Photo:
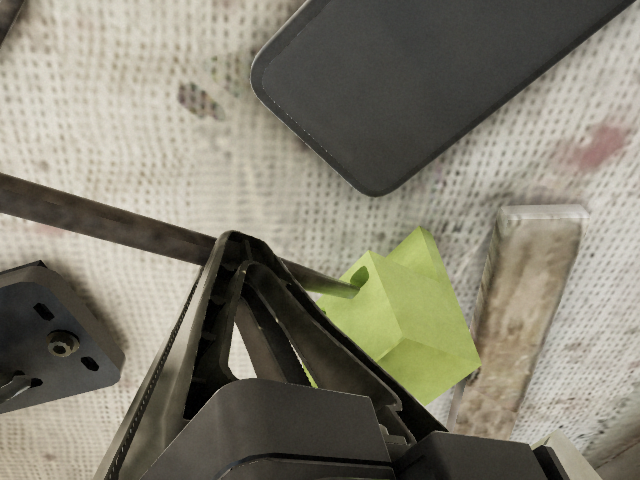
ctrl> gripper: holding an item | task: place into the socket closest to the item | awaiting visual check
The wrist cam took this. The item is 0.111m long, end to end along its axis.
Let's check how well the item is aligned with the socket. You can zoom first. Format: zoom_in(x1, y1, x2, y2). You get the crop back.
zoom_in(270, 220, 390, 340)
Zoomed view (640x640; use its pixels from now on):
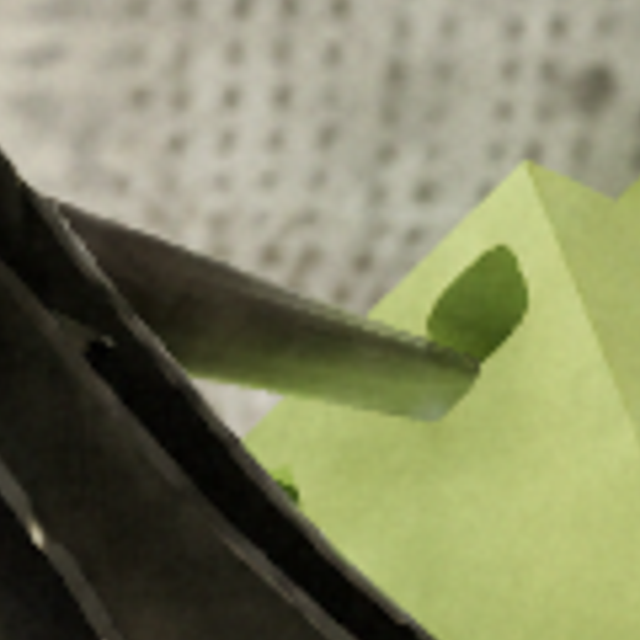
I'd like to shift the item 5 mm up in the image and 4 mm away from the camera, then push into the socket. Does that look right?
No. Swing the item's tail end 4 degrees up in the image, pivoting on its leading end. Then make that move, and push it straight in.
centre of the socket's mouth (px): (476, 312)
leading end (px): (454, 390)
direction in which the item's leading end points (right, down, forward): [0.79, 0.27, 0.55]
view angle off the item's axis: 51 degrees
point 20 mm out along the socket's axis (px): (231, 210)
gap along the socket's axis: 2 mm
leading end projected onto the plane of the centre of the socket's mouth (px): (483, 402)
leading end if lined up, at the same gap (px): (448, 300)
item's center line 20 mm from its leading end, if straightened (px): (200, 291)
